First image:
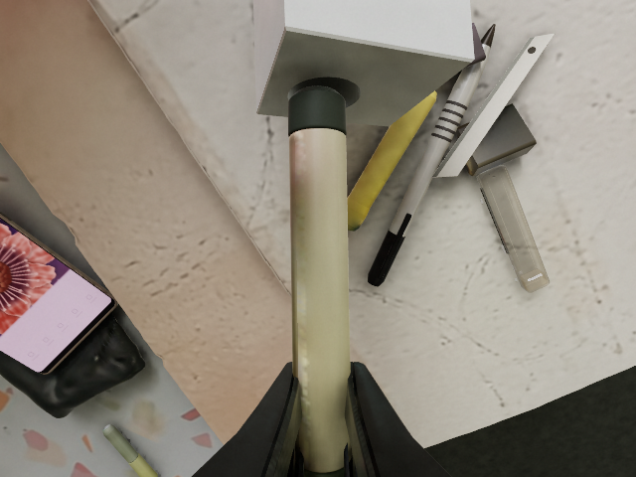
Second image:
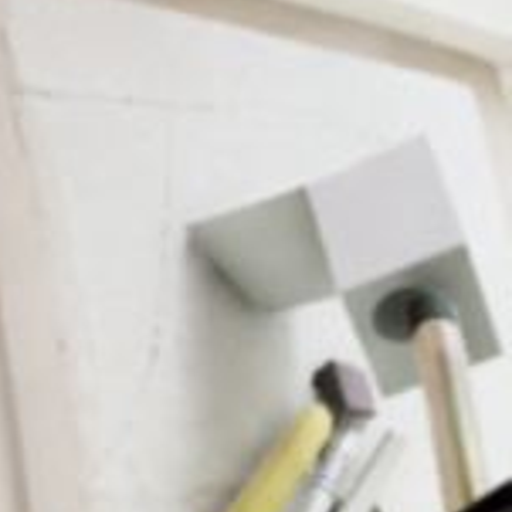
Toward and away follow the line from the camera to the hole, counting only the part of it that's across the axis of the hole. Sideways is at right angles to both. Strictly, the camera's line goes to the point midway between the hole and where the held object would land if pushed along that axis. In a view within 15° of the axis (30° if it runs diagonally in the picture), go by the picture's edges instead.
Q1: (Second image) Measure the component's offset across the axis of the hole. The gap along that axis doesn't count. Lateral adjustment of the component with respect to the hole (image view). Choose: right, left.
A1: Left
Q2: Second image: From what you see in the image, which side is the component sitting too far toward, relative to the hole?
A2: The right
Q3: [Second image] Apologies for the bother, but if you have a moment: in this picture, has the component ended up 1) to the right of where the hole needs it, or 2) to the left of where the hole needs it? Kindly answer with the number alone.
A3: 1
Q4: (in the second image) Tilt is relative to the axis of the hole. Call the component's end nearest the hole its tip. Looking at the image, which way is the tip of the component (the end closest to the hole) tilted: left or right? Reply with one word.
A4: right
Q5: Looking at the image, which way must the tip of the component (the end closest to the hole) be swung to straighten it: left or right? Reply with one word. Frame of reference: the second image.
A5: left
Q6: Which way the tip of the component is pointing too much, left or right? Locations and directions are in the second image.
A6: It points too much to the right.
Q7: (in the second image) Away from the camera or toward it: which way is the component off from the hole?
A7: toward
